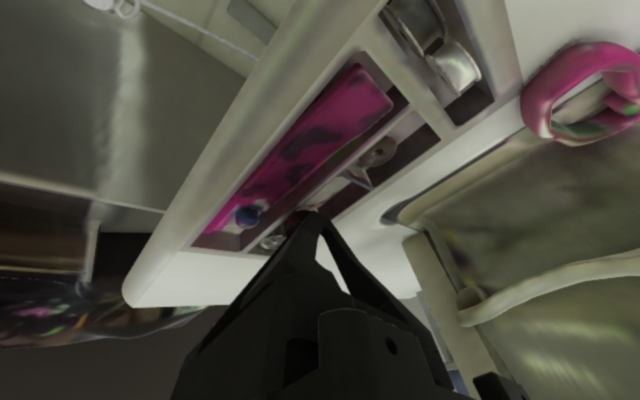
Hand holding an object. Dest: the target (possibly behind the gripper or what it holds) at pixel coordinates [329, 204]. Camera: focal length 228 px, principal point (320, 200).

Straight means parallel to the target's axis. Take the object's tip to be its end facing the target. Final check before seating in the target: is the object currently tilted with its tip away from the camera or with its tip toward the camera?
It is tilted with its tip 12° away from the camera.
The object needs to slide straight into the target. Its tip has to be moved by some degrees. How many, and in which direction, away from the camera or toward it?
12 degrees, toward the camera.
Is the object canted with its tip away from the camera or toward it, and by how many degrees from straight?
Tip away from the camera, 12°
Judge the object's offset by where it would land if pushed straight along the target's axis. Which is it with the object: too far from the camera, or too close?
Too far from the camera, 5.7 mm.
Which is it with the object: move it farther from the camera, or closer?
Move it closer to the camera, 5.7 mm.
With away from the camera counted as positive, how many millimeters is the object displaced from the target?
5.7 mm
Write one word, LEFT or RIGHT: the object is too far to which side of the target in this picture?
LEFT
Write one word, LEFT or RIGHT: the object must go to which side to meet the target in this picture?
RIGHT
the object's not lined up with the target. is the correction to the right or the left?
to the right
